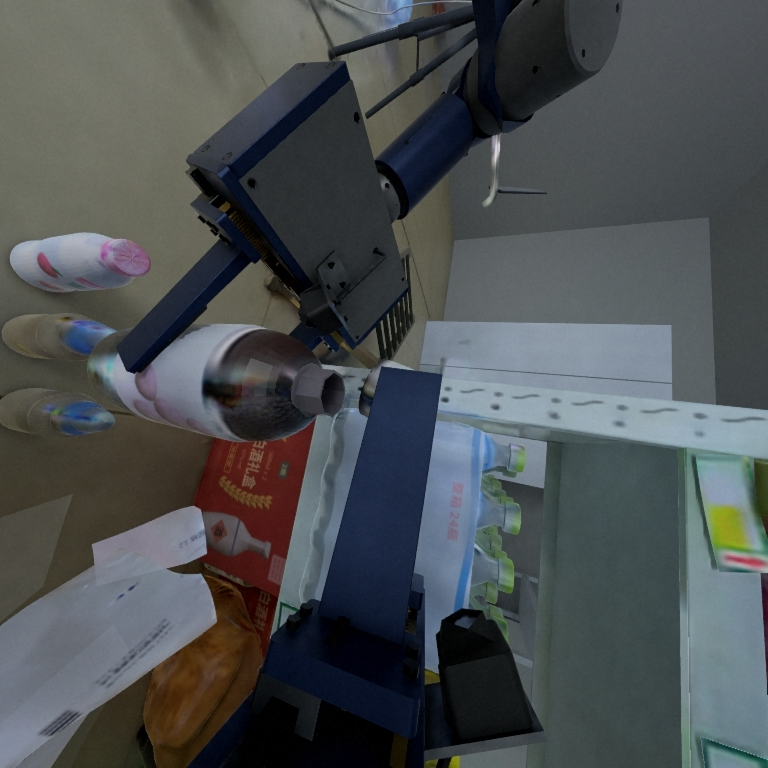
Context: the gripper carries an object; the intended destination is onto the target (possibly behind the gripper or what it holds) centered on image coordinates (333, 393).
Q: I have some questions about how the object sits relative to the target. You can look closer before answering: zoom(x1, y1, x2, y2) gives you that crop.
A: zoom(290, 330, 410, 450)
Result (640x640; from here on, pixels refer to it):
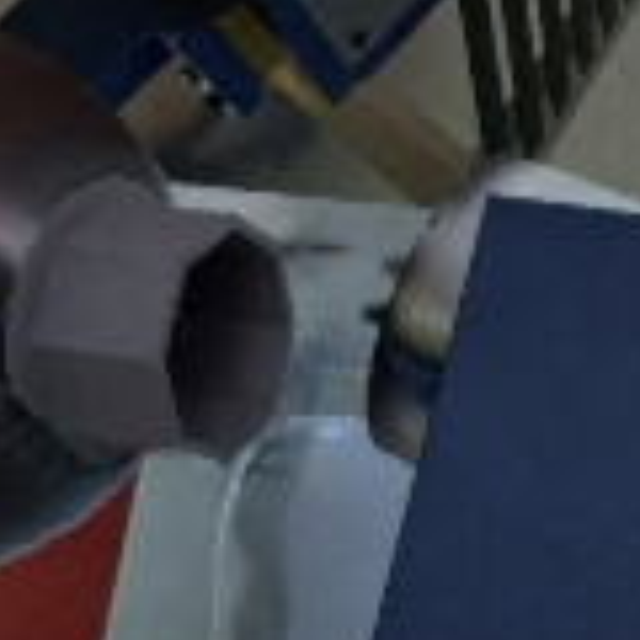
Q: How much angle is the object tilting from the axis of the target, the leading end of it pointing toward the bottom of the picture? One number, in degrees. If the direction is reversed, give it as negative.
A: -16
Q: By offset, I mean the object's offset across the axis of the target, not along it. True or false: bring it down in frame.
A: True
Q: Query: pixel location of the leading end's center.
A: (455, 306)
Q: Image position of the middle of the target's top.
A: (232, 341)
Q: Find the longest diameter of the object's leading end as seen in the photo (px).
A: 326 px
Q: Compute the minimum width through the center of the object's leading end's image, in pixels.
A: 115 px
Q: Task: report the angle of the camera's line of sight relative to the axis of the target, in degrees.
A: 59 deg
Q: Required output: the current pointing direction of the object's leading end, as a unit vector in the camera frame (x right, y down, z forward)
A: [-0.87, -0.37, 0.33]
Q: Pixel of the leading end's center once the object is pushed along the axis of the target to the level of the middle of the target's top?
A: (243, 281)
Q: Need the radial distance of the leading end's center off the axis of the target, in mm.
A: 6.3 mm
